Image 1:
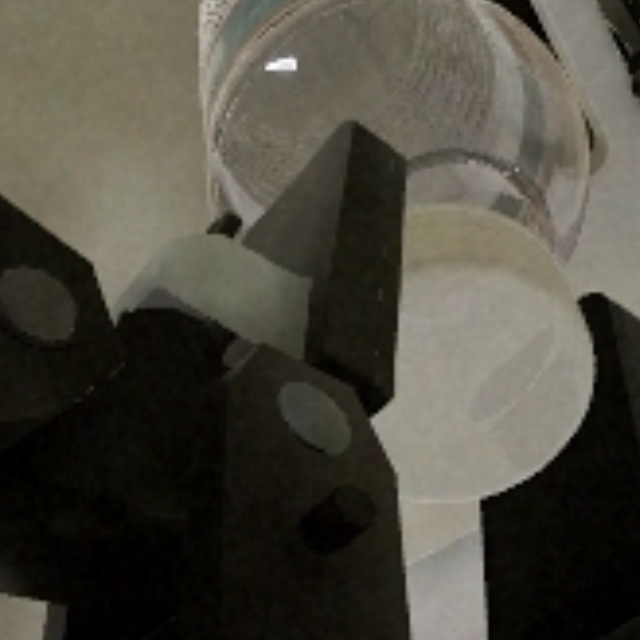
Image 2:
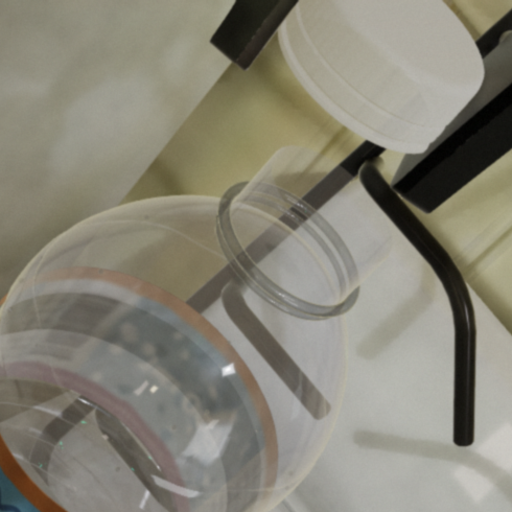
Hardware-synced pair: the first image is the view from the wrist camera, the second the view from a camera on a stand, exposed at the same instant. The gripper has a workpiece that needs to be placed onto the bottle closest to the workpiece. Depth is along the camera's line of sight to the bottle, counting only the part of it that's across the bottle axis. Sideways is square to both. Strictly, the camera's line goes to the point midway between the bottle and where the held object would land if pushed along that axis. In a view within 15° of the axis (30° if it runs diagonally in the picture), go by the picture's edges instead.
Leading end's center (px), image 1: (436, 330)
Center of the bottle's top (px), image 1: (451, 254)
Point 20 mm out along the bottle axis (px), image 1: (491, 318)
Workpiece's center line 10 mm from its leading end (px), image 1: (448, 379)
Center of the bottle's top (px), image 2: (294, 244)
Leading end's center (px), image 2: (362, 79)
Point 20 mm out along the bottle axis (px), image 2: (369, 165)
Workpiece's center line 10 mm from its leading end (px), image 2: (402, 29)
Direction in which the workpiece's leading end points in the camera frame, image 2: [-0.61, 0.56, 0.56]
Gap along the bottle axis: 30.8 mm
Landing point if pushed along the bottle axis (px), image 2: (244, 212)
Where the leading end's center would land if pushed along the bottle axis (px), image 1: (383, 227)
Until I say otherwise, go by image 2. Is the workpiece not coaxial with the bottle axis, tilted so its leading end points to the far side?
Yes
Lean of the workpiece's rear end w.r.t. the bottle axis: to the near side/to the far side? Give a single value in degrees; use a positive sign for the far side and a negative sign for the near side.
-5.6
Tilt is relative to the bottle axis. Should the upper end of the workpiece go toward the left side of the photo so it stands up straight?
No
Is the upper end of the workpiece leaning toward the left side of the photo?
Yes
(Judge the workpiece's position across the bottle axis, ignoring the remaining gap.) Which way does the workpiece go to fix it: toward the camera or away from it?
Away from the camera, 3.4 mm.
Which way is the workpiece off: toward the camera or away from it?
Toward the camera, 3.4 mm.
